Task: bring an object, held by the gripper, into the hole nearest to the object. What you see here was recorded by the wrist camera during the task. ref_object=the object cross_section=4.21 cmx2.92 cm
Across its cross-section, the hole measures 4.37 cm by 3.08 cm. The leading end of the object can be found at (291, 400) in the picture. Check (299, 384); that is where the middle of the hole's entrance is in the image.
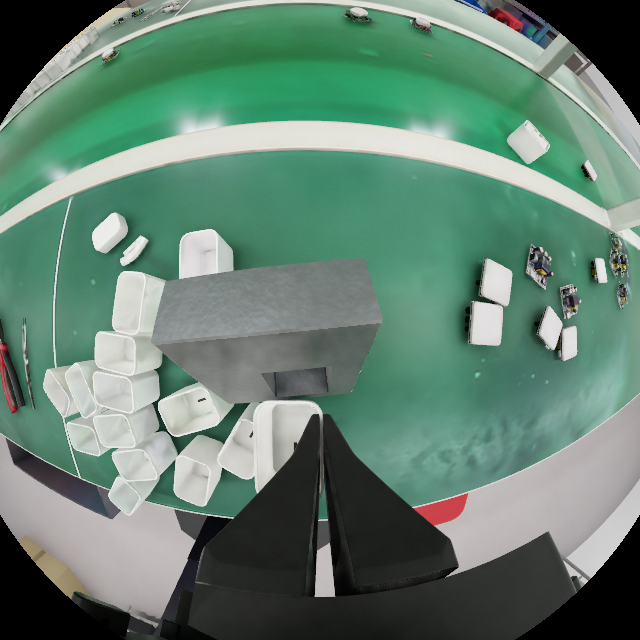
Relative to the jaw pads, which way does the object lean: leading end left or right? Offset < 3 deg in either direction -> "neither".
neither
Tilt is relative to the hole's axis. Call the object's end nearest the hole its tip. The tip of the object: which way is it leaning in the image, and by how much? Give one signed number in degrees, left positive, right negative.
-5°
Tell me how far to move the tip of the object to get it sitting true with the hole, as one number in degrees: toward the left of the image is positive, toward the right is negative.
5°
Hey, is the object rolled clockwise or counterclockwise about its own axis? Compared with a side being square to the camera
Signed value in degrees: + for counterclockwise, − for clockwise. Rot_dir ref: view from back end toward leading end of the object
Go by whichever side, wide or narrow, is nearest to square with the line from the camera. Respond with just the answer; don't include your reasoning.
5
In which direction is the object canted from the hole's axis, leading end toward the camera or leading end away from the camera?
Toward
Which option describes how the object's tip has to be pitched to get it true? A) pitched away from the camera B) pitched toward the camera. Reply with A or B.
A
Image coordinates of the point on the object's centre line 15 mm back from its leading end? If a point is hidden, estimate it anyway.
(292, 430)
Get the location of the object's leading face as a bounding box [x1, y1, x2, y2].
[259, 399, 316, 400]
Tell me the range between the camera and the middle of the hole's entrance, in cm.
13.1 cm
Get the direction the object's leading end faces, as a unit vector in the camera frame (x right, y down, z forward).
[-0.02, -0.95, 0.30]
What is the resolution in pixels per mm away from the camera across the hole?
0.6
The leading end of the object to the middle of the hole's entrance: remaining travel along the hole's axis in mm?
7.9 mm
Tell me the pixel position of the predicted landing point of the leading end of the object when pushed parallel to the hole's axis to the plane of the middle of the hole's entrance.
(290, 385)
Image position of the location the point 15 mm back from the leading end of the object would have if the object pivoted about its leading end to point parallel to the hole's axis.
(294, 430)
